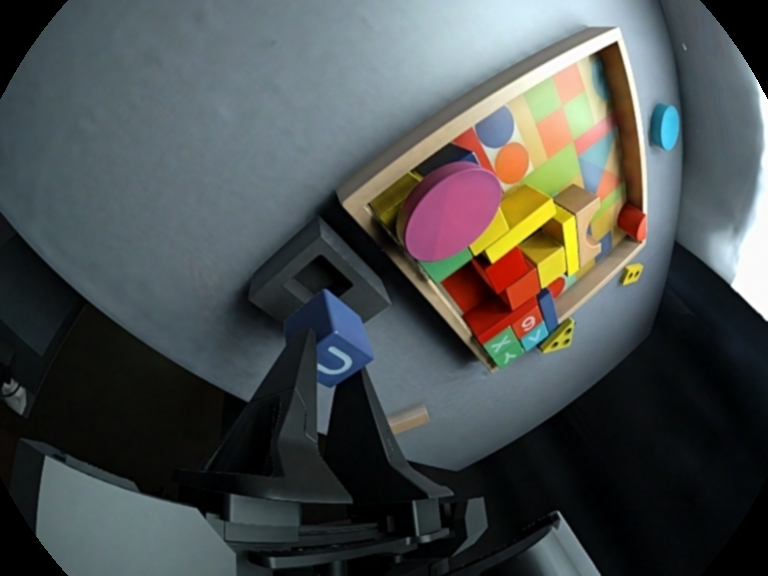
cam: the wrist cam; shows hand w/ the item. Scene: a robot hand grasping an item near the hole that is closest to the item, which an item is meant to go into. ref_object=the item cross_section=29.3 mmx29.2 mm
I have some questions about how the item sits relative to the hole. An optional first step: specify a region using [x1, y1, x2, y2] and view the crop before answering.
[230, 210, 410, 390]
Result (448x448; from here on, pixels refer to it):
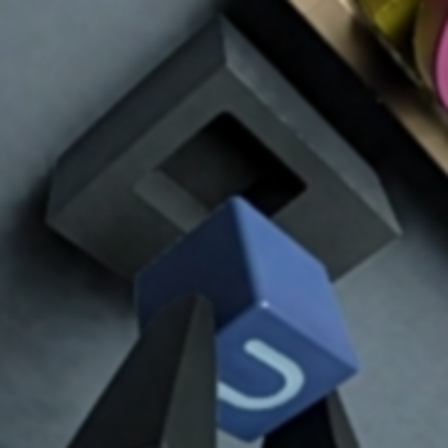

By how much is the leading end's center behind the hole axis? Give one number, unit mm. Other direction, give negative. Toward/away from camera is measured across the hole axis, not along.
2.2

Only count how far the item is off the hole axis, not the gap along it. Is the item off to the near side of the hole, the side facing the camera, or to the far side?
far

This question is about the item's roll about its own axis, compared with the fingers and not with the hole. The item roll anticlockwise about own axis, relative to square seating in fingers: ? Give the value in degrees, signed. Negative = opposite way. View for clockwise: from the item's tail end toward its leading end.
-2

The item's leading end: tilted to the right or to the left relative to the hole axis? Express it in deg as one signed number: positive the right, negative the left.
-3

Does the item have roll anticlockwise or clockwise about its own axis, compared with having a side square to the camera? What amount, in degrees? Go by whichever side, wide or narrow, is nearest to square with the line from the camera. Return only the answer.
anticlockwise, 34 degrees
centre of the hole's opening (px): (221,187)
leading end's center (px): (230,271)
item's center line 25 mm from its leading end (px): (251,364)
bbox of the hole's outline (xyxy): [130, 107, 310, 257]
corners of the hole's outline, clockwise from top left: (130,188), (225,107), (310,187), (218,257)
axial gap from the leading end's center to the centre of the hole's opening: 26.7 mm
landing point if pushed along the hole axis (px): (220,195)
